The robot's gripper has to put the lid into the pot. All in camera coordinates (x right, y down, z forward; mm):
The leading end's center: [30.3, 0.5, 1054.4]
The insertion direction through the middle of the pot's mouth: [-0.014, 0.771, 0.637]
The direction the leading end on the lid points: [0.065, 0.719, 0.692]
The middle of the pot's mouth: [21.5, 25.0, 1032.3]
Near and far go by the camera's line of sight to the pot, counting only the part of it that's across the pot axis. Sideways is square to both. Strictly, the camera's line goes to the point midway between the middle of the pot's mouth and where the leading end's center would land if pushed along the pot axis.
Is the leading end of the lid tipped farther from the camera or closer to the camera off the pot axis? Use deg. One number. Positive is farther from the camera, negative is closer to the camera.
5
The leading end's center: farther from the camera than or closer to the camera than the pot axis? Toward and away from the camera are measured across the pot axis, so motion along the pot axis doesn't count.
farther
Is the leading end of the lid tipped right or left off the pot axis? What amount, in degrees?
4° right
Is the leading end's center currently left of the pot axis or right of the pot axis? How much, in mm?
7 mm right
